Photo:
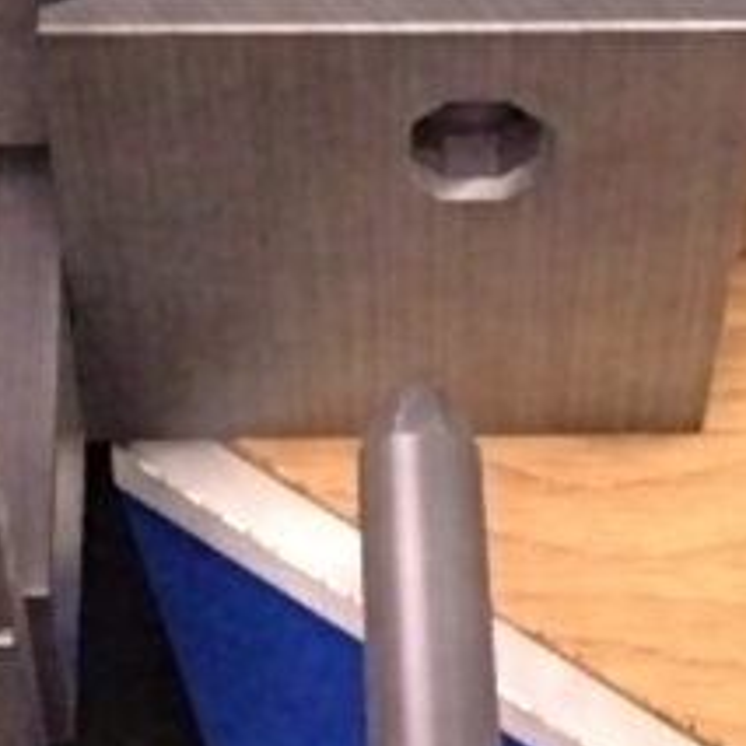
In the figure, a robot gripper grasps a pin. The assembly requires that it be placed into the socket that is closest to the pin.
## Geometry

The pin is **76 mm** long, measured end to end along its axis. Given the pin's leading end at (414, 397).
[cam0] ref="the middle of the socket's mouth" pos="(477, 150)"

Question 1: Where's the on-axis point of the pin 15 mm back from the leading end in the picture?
(426, 600)
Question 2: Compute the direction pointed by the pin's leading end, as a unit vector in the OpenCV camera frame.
[-0.05, -0.86, 0.51]
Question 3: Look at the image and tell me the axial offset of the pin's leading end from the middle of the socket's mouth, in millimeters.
23
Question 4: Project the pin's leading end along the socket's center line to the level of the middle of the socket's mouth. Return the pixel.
(407, 125)
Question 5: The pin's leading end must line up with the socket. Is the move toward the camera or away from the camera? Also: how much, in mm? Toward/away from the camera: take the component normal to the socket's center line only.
3 mm away
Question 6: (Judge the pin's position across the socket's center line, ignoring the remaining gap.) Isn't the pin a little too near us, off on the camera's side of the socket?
Yes
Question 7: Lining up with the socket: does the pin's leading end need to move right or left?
right
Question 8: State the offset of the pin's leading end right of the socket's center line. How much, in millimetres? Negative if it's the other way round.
-5
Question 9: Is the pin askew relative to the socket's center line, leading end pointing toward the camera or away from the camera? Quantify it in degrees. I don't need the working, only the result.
2 degrees toward
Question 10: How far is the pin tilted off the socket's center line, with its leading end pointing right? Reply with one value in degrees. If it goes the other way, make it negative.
-1
